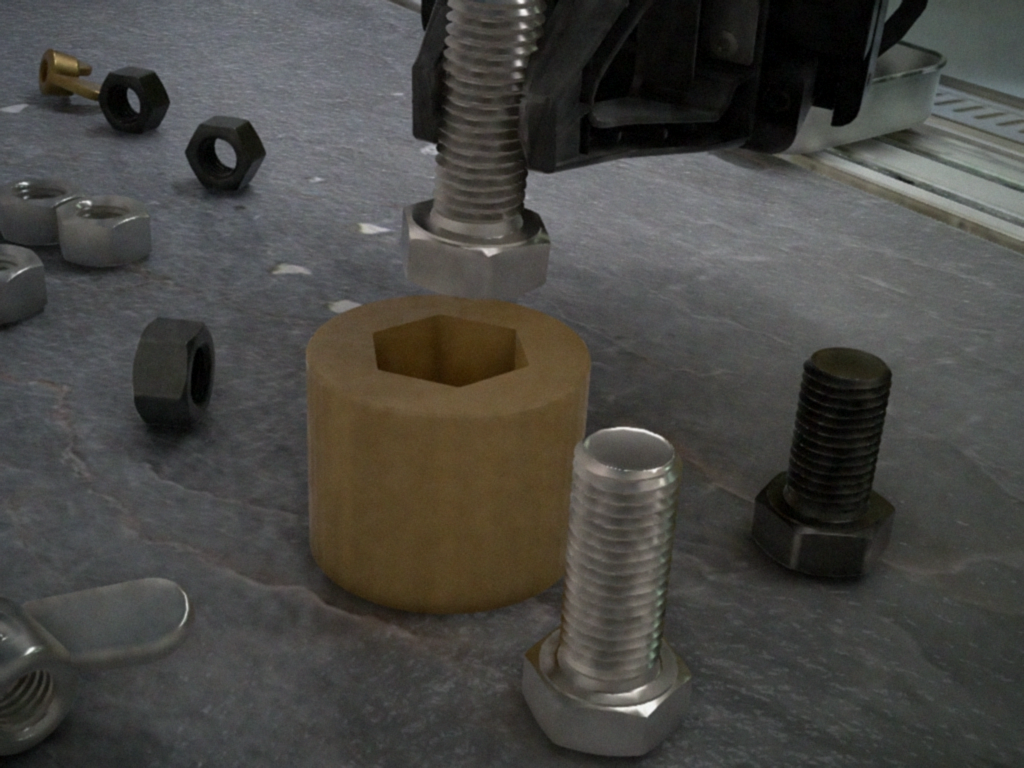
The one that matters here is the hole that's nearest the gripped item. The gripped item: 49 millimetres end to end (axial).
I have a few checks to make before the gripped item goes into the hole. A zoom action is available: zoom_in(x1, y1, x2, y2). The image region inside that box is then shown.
zoom_in(160, 0, 730, 570)
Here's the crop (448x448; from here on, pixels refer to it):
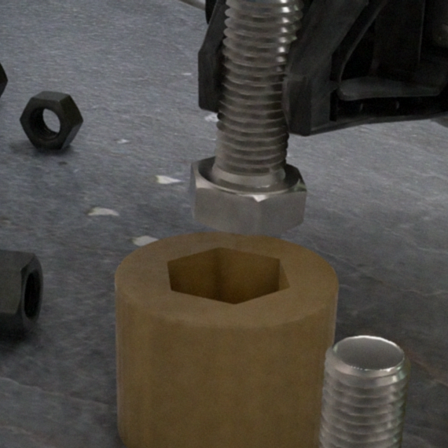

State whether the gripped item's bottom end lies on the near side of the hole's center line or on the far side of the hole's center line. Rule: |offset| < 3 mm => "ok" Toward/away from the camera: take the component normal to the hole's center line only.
near side

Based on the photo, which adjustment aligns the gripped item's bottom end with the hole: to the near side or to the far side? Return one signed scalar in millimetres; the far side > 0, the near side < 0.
3.6

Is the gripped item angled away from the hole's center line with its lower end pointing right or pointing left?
left

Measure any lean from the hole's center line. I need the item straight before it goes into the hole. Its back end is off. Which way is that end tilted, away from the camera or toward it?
Toward the camera.

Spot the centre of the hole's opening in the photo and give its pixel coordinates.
[227, 274]

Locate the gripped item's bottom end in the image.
[244, 214]

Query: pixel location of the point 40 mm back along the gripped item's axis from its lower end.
[261, 36]

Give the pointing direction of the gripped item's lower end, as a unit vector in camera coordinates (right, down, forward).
[-0.10, 0.88, 0.47]

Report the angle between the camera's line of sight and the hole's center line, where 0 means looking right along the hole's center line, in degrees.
65°

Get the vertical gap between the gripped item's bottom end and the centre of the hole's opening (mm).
16.6 mm

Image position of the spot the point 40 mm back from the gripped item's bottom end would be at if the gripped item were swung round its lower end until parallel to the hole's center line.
[251, 34]

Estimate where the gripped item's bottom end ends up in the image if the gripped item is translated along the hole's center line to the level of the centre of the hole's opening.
[242, 281]
